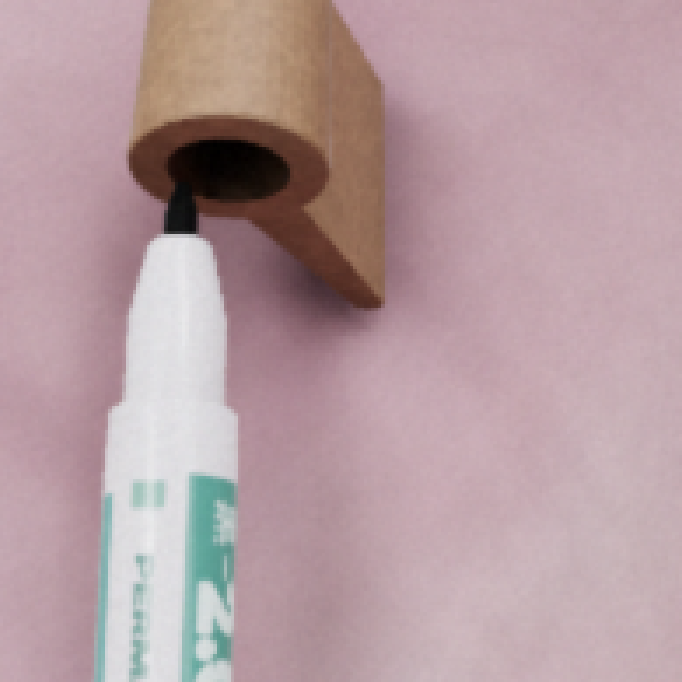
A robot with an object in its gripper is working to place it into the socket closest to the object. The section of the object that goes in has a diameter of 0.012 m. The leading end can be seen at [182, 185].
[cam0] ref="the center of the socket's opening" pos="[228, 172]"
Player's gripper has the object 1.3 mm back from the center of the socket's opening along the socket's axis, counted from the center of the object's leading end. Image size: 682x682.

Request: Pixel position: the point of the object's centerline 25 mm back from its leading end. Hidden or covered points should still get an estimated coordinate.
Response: [175, 366]
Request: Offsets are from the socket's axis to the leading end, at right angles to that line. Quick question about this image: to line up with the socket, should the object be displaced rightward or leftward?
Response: It should be displaced rightward.
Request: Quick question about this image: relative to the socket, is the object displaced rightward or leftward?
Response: It's displaced leftward.
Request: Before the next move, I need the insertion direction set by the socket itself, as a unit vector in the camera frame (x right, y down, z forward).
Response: [0.09, -0.96, 0.26]
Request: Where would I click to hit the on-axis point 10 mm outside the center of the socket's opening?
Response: [222, 240]
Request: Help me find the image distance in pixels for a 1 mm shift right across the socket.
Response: 7.7
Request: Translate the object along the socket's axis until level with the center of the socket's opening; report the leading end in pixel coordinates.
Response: [183, 177]
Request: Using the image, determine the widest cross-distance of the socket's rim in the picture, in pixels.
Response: 125
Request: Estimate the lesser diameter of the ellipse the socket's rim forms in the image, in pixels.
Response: 63
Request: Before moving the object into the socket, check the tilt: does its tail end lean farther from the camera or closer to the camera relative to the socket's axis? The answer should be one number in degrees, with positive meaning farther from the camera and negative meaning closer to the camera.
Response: 0
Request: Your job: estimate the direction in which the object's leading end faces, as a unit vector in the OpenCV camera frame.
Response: [0.04, -0.96, 0.26]
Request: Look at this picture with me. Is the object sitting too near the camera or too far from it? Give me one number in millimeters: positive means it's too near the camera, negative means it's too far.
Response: -2 mm
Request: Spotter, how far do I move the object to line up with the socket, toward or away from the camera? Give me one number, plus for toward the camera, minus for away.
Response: +2 mm
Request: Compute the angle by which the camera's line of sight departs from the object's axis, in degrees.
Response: 60
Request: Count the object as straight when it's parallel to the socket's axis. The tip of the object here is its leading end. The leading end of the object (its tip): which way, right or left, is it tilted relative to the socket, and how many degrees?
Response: Left, 3°
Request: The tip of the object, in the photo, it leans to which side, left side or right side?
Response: left
